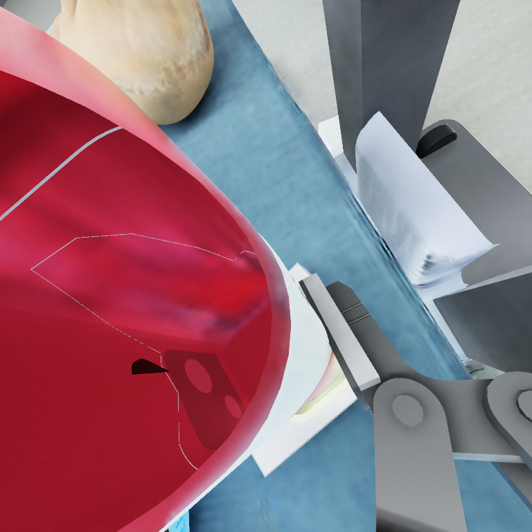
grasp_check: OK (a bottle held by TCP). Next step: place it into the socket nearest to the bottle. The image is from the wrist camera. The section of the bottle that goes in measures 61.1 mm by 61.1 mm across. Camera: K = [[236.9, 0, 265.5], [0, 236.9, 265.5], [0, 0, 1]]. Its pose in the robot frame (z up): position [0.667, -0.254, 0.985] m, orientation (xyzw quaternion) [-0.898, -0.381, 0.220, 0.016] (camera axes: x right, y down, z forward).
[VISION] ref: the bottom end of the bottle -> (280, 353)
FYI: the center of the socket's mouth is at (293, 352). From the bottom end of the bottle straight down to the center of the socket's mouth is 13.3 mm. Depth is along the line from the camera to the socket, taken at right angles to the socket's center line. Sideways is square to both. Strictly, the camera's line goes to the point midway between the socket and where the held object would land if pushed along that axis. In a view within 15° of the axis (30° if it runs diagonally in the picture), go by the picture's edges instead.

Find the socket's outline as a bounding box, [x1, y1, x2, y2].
[235, 286, 365, 425]

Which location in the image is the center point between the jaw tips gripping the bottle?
(228, 332)

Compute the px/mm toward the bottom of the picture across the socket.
1.6

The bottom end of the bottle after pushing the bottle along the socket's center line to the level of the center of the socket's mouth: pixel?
(286, 351)

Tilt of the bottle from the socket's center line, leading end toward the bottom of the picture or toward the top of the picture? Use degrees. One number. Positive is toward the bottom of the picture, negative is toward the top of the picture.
7

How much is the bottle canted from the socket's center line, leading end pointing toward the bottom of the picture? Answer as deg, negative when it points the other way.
7

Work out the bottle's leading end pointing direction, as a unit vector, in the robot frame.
[0.08, -0.17, -0.98]

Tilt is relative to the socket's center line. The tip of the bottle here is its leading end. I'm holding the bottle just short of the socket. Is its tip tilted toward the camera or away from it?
Away from the camera.

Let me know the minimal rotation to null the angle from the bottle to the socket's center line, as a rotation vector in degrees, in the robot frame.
[10, 5, 0]

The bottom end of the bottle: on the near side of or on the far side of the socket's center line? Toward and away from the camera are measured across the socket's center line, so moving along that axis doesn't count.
far side

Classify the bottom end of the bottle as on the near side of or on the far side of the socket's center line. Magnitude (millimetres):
far side, 4.4 mm
